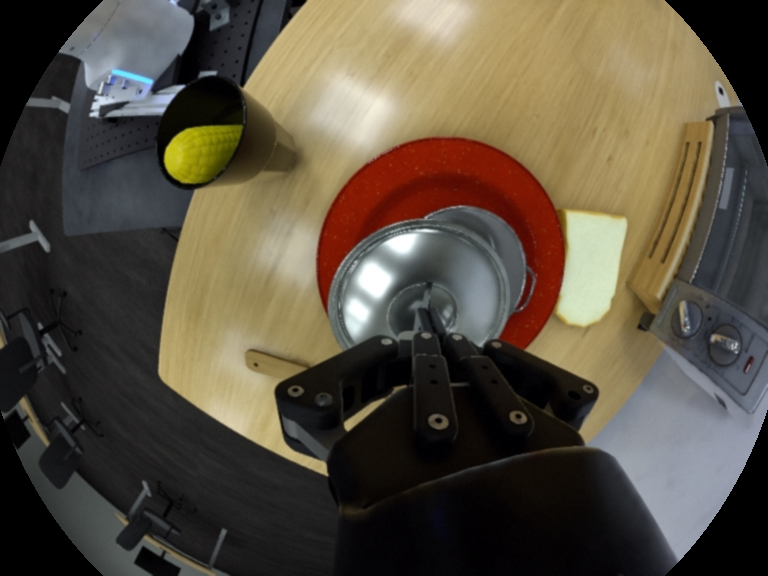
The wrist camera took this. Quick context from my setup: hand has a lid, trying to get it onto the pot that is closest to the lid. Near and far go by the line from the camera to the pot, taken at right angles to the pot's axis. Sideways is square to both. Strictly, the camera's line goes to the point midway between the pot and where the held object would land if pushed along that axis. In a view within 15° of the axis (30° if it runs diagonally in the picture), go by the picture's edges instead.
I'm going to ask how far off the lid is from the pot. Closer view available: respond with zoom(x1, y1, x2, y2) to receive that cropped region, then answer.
zoom(240, 40, 660, 460)
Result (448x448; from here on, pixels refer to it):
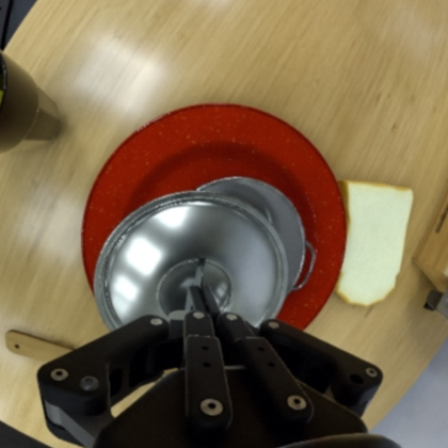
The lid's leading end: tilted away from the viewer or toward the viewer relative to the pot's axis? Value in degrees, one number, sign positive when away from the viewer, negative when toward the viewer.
-6
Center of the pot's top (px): (237, 256)
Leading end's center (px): (193, 287)
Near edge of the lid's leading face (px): (145, 211)
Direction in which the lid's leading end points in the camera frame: [-0.01, -0.41, 0.91]
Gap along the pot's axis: 45.5 mm
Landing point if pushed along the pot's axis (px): (187, 264)
